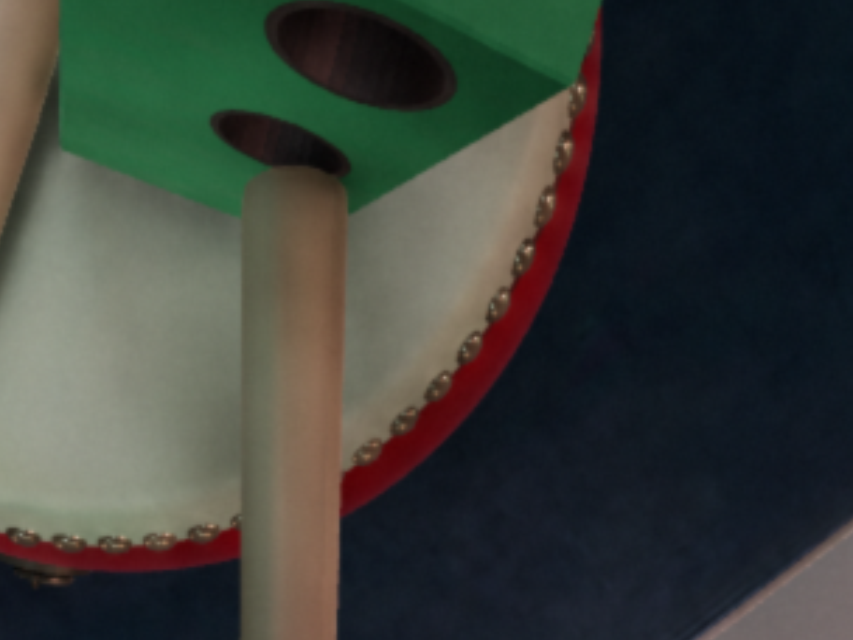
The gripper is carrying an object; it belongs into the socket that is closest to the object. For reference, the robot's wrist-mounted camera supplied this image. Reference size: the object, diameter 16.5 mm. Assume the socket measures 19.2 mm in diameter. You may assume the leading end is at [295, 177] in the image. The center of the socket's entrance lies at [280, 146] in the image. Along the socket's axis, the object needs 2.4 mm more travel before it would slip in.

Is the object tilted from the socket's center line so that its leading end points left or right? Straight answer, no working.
Left
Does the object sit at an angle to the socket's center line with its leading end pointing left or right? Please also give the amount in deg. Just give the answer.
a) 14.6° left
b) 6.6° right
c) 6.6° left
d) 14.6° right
a
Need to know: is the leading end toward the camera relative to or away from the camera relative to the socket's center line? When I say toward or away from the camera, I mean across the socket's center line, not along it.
Away
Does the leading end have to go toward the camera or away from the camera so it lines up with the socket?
Toward
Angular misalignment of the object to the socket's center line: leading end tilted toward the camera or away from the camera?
Away
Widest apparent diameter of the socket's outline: 131 px
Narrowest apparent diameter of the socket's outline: 42 px
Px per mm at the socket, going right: 6.8
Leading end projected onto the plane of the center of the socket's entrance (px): [299, 160]
